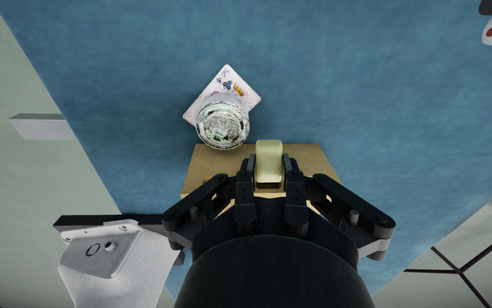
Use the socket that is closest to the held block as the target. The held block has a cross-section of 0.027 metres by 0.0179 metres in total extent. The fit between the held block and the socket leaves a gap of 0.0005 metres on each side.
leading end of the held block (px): (269, 179)
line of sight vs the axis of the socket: 45°
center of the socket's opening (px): (268, 182)
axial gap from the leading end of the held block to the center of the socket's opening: 0.0037 m
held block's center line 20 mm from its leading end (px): (268, 162)

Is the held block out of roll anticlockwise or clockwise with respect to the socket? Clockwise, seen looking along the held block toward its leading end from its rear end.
clockwise

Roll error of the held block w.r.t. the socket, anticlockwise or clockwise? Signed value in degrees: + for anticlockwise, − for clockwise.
-7
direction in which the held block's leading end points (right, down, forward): [0.05, 0.92, 0.38]

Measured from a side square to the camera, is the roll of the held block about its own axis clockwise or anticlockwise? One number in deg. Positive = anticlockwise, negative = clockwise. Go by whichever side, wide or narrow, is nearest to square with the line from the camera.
+2
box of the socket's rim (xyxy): [255, 176, 281, 189]
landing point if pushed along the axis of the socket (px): (268, 182)

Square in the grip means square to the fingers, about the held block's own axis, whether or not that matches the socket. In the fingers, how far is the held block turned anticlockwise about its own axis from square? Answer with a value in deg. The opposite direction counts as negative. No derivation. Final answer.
+1
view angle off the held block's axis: 60°

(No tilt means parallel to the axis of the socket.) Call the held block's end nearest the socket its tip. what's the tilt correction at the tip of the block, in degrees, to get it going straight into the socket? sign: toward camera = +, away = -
-14°

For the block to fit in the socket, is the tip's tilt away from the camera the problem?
No
